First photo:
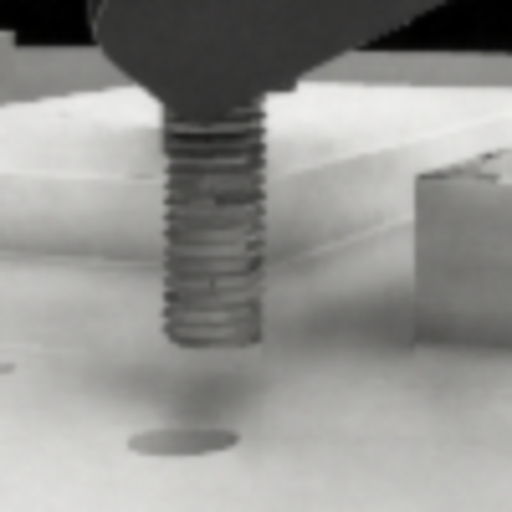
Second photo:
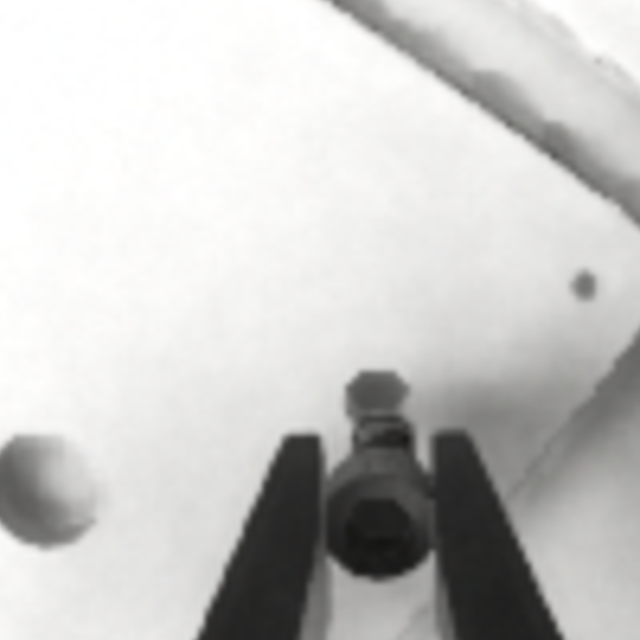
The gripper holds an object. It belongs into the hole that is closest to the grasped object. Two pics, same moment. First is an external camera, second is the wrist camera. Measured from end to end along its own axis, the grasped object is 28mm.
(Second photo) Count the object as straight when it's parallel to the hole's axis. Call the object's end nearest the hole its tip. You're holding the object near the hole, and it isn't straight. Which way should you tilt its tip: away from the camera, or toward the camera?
away
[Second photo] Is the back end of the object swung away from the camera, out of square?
Yes
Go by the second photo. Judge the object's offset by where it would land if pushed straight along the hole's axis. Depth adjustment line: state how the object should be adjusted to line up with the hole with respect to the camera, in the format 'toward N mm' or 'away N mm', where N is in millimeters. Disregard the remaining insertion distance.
toward 2.6 mm
